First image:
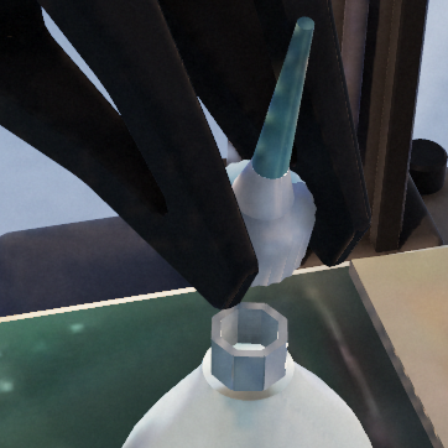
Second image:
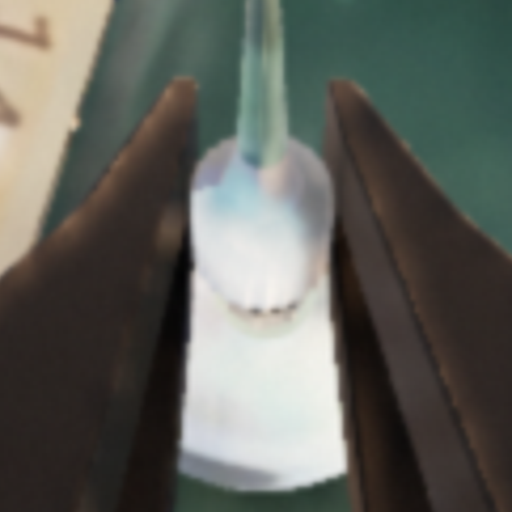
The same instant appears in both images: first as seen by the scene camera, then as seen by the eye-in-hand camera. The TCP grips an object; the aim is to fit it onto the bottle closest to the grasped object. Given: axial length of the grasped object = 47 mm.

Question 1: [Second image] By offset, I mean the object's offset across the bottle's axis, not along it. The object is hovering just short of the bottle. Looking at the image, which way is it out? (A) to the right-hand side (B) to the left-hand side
B
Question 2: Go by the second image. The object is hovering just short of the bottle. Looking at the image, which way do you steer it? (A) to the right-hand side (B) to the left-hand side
A
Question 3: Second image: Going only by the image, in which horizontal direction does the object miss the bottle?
Leftward
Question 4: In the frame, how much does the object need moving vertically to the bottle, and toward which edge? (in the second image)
2 mm, toward the top edge
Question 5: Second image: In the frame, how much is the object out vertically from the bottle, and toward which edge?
2 mm, toward the bottom edge
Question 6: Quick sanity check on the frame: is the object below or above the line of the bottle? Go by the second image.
Below
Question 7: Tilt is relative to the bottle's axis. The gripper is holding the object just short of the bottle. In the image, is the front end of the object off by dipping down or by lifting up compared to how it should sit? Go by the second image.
down
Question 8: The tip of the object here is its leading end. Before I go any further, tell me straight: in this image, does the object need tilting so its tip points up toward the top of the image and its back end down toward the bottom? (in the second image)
Yes
